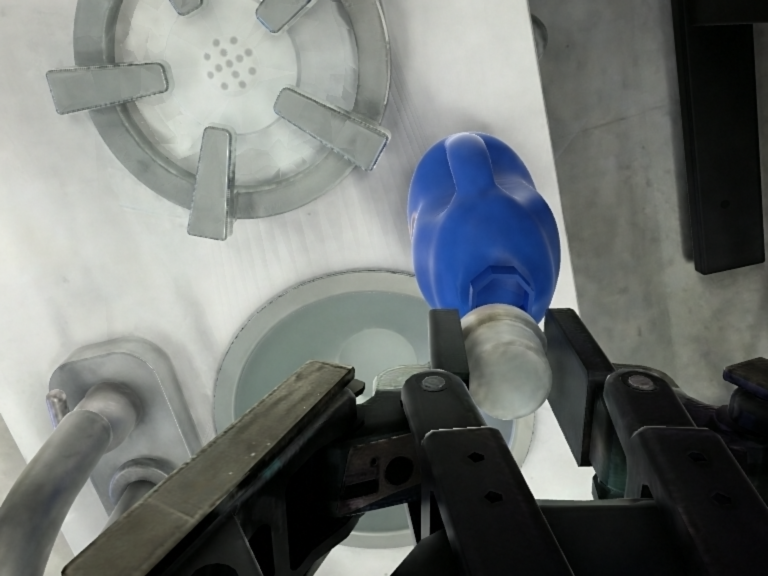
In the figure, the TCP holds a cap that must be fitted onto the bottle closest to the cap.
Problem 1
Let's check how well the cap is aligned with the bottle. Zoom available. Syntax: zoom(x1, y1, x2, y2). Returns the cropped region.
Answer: zoom(410, 260, 630, 480)
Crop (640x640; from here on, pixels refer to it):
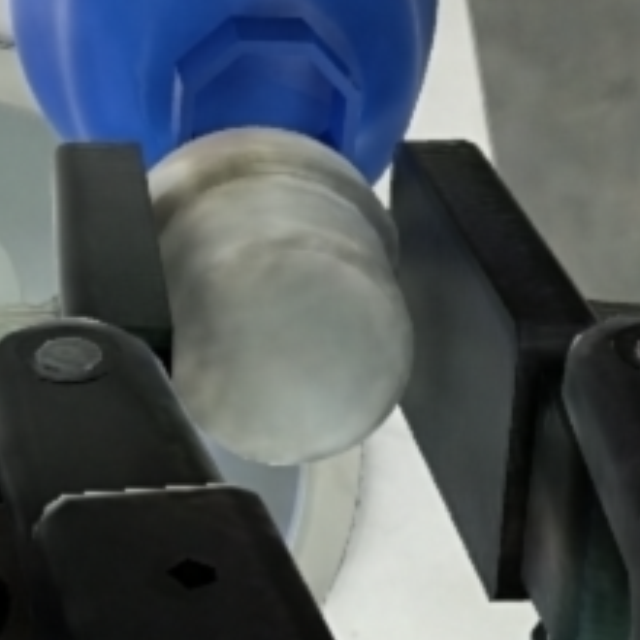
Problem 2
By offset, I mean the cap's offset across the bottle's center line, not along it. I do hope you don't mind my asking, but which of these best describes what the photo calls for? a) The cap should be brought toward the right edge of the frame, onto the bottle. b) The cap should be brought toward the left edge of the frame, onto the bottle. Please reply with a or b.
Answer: a
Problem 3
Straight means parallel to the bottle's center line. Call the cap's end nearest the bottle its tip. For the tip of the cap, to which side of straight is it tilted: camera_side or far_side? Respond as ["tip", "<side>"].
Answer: ["tip", "far_side"]
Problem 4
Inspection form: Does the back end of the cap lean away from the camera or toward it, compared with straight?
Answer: The back end leans 7° toward the camera.
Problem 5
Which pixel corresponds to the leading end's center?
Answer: (249, 258)
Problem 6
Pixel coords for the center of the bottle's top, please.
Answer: (269, 125)
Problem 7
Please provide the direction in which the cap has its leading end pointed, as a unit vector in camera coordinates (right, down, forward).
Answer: [0.02, -0.23, 0.97]
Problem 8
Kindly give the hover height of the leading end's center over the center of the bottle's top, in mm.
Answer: 31.2
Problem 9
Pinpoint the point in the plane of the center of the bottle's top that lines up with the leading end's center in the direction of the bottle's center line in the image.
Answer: (212, 126)
